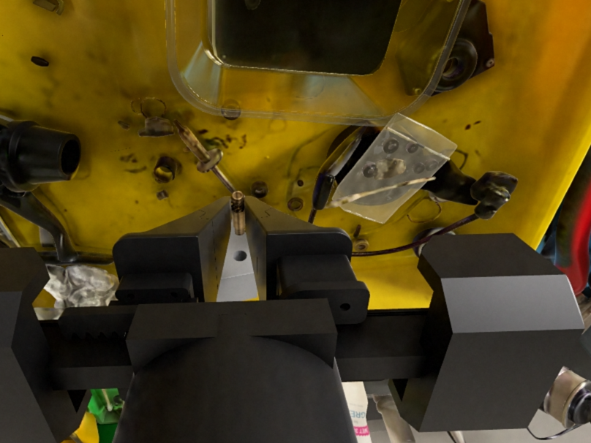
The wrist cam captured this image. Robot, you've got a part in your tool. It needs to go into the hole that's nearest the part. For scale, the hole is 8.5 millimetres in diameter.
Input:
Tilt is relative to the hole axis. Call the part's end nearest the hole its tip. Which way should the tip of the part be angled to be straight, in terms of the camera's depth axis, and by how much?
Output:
Toward the camera, 12°
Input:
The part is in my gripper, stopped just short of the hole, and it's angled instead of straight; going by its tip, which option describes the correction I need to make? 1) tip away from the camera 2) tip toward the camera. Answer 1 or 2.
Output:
2
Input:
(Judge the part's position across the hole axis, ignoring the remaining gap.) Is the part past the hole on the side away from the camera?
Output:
Yes
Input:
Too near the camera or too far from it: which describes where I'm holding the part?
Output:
Too far from it.
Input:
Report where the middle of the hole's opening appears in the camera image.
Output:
x=239, y=255
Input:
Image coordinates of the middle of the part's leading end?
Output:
x=239, y=230
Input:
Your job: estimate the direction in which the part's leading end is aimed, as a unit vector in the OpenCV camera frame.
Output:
[0.01, 0.72, 0.69]
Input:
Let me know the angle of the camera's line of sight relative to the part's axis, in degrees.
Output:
35 deg
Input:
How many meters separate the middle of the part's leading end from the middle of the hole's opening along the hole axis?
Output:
0.0129 m
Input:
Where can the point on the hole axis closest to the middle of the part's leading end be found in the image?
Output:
x=239, y=240
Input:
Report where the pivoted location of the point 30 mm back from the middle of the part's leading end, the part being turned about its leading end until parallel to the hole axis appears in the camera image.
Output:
x=238, y=191
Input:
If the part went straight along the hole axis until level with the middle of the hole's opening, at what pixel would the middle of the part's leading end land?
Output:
x=239, y=246
